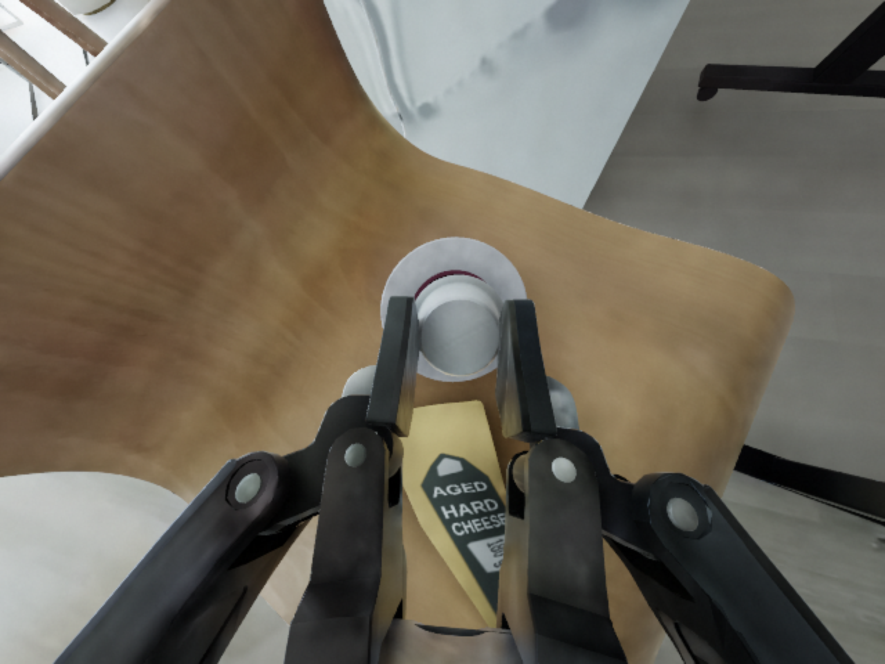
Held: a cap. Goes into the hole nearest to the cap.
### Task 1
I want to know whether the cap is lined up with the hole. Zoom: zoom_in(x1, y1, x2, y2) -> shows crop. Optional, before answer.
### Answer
zoom_in(380, 210, 560, 390)
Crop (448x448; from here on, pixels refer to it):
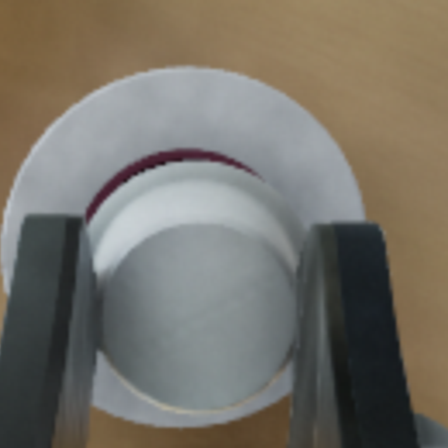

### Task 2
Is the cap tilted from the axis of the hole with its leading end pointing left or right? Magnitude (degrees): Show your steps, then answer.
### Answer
Leading end at [194, 283]
20 mm back along its center line: [198, 315]
If it were straight, that would be at [208, 321]
The difference has a component of 9.8 px left
At about 7.51 px/mm, that's 9.8 / 7.51 = 1.3 mm
Its back end leans asin(1.3 / 20) = 4° that way, so its leading end points right
Answer: 4° right

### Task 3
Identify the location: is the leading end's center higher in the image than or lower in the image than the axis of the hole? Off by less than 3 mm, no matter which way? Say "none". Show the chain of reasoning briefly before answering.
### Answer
Leading end at [194, 283], hole at [185, 262]
Gap along the axis ≈ 23.4 mm
Pushed straight in, it lands at [184, 253]
Its miss has a component of 8.6 px up in the image
Scale that way ≈ 4.94 px/mm
Offset = 8.6 / 4.94 = 1.7 mm
Answer: none

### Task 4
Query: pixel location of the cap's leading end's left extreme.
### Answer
[75, 282]

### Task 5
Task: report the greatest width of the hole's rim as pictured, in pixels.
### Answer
202

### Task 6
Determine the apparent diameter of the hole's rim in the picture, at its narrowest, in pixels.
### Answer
196

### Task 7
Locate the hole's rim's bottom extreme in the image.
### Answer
[184, 357]

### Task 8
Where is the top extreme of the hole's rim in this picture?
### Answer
[187, 158]

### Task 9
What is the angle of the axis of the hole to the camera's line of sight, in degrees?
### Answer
13

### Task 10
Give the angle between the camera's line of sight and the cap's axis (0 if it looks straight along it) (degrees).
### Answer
12

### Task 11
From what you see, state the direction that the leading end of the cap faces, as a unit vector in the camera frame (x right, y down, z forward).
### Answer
[0.03, -0.24, 0.97]

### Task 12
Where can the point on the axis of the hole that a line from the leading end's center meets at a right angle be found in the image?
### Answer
[196, 293]
